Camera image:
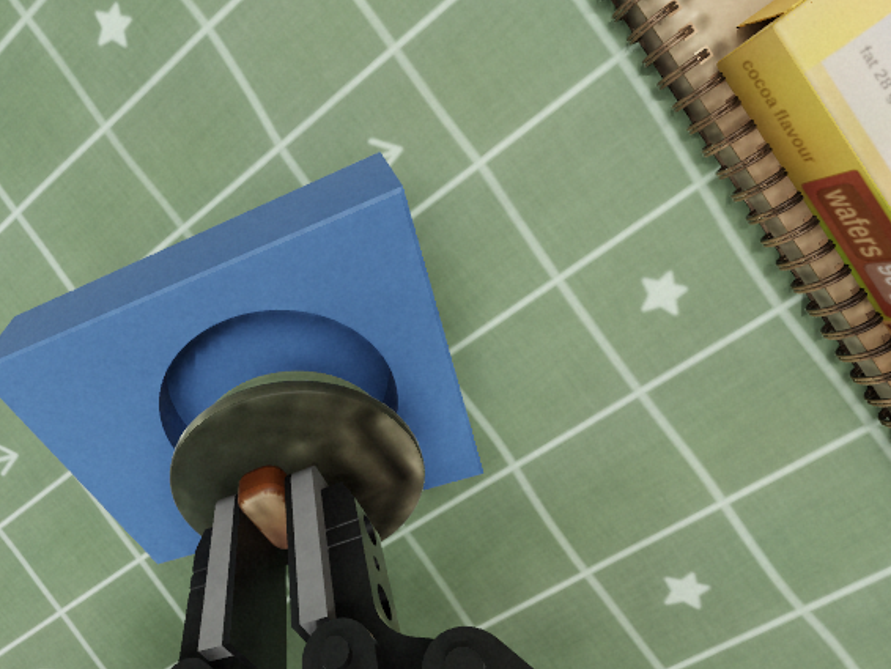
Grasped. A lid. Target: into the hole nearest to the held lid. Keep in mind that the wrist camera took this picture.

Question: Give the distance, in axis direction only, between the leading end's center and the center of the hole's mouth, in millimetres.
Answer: 10
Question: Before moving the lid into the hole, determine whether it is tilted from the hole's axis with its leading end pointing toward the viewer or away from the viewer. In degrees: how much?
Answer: 0.1° toward
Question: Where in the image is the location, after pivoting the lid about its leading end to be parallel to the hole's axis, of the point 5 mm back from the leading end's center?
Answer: (295, 462)
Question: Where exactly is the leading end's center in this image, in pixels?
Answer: (294, 448)
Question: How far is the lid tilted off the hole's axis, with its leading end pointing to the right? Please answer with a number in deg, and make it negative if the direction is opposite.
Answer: 0.5
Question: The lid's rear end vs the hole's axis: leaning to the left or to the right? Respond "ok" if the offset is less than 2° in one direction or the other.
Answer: ok
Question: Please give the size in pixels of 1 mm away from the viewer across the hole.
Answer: 2.9
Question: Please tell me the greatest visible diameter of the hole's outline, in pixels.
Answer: 239
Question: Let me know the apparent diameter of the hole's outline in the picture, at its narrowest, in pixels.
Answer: 184
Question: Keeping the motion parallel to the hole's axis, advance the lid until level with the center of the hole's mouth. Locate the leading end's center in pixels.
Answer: (292, 422)
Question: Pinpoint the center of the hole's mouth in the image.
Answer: (277, 415)
